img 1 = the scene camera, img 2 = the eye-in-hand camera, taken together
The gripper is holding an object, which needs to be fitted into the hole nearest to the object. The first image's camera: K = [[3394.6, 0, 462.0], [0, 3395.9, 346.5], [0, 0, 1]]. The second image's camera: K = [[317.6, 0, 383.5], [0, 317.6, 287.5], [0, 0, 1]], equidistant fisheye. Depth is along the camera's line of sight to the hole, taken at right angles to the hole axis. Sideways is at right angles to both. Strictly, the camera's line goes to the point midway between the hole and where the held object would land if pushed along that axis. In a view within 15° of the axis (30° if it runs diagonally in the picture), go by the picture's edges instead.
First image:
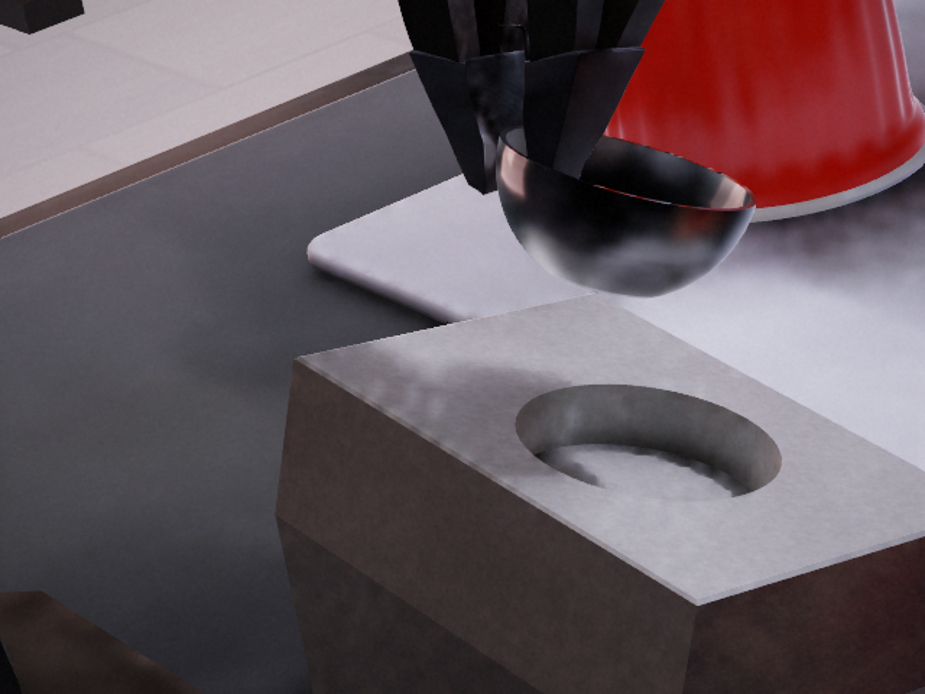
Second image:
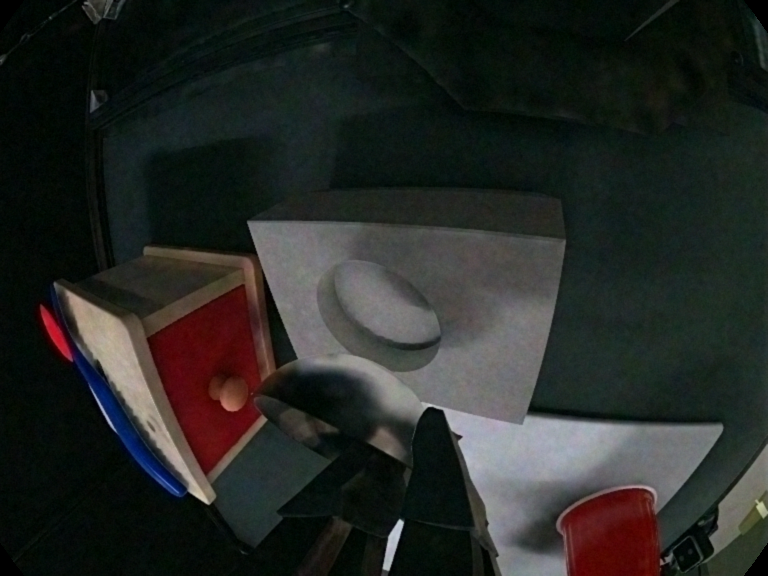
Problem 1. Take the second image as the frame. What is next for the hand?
Tilt the object's back end 6.4 degrees left and 7.7 degrees towards the camera, pivoting on its leading end. Shift the object 10.2 mm left and 12.4 mm away from the camera. Then guide it straight in.
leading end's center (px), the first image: (599, 276)
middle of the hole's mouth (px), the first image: (648, 440)
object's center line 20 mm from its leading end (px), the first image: (625, 178)
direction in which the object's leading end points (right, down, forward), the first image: [-0.24, 0.93, 0.26]
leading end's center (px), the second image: (370, 381)
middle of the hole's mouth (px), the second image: (373, 322)
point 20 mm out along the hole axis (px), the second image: (346, 358)
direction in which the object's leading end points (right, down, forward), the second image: [0.39, -0.67, 0.63]
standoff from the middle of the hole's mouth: 29.5 mm
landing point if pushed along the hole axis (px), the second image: (410, 319)
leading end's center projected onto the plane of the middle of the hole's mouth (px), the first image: (577, 414)
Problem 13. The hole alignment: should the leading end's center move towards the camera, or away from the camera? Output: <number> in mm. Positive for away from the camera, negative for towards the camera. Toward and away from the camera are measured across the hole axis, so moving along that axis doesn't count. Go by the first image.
-7.0
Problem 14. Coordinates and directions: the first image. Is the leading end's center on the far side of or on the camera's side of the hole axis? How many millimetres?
far side, 7.0 mm
